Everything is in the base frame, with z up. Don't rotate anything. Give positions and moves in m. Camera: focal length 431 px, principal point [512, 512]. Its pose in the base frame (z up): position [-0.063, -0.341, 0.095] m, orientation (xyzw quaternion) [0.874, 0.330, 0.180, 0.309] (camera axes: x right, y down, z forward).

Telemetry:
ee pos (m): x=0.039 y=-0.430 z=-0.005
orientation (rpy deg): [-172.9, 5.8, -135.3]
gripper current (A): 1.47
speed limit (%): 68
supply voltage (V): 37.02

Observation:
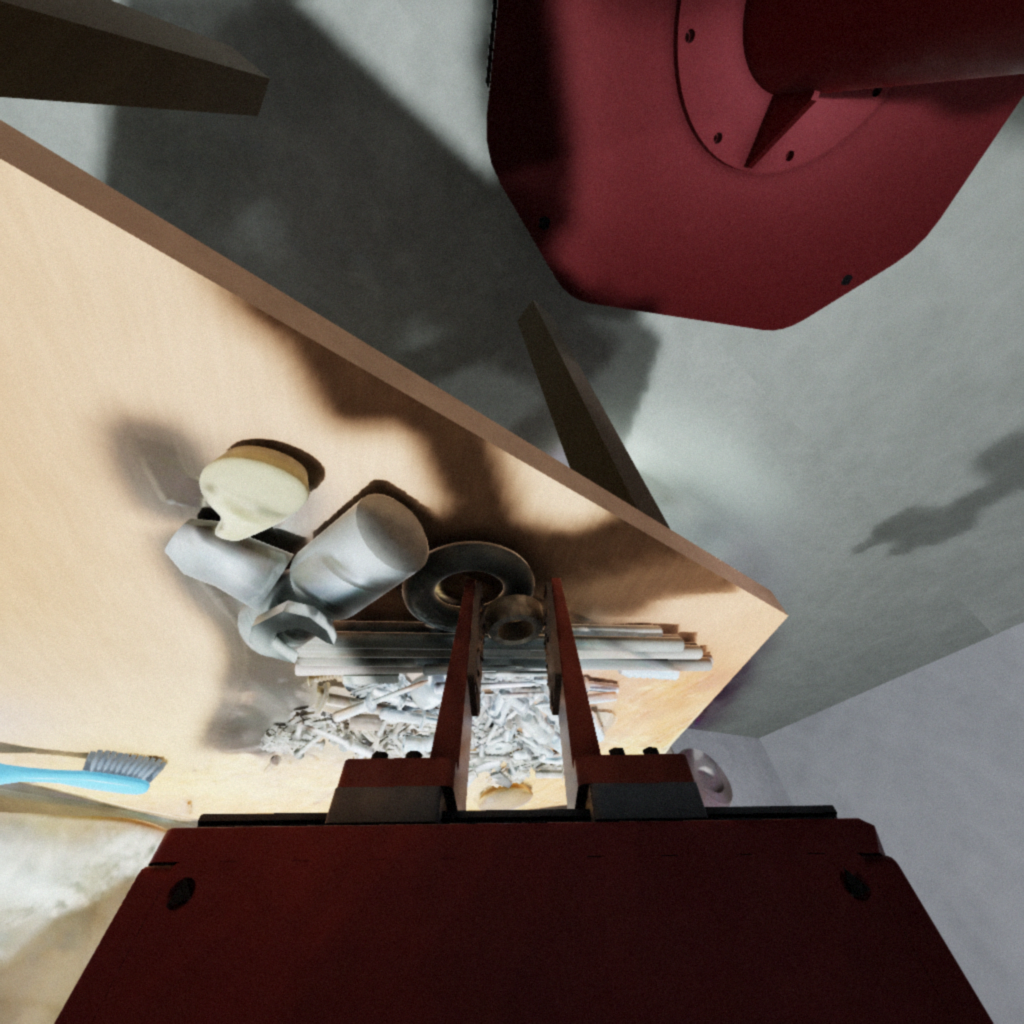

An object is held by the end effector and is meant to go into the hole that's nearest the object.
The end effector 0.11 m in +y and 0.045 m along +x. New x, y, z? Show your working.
Now at x=0.039 y=-0.430 z=-0.005
Move by x=0.045 y=0.110 z=0.000
x: 0.039 + 0.045 = 0.084
y: -0.430 + 0.110 = -0.320
z: -0.005 + 0.000 = -0.005
So: x=0.084 y=-0.320 z=-0.005
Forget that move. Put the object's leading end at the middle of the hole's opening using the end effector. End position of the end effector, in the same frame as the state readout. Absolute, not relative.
x=0.023 y=-0.437 z=-0.008
